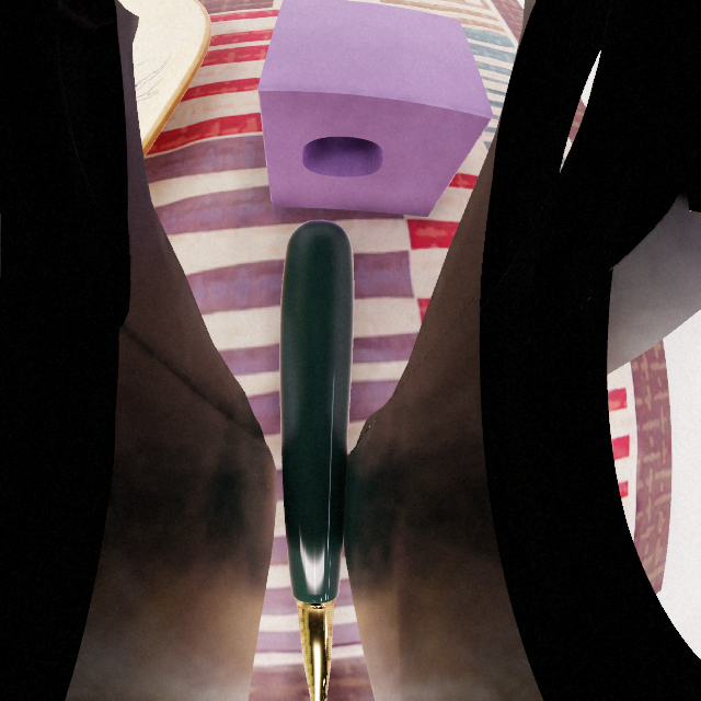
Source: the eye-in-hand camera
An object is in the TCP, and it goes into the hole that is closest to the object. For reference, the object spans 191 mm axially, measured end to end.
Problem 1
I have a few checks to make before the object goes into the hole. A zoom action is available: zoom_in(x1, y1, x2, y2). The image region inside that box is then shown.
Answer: zoom_in(110, 70, 500, 460)
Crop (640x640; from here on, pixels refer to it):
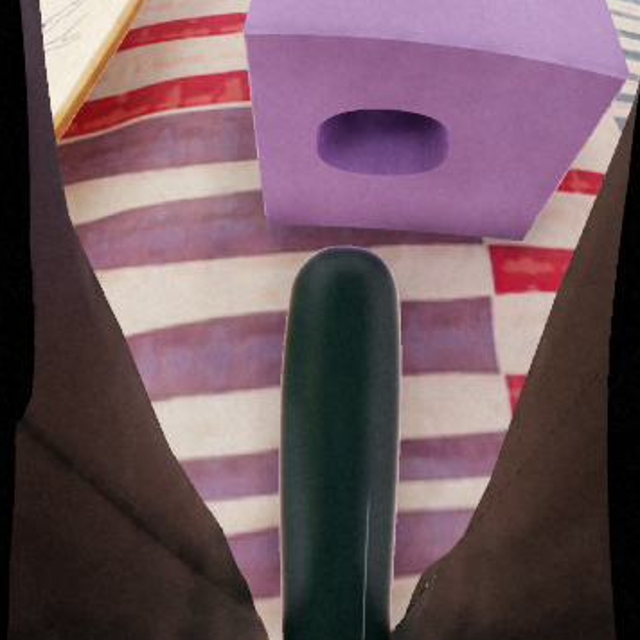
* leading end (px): [346, 252]
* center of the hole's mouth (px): [382, 144]
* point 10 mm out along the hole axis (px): [382, 195]
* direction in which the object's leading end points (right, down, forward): [0.01, -0.99, 0.16]
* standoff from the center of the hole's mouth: 19.8 mm
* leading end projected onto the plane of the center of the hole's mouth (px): [351, 145]

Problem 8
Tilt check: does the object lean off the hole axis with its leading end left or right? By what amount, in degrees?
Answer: 0.3° right

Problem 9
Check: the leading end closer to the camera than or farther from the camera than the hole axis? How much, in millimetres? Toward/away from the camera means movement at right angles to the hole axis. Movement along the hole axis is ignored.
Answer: 0.4 mm farther
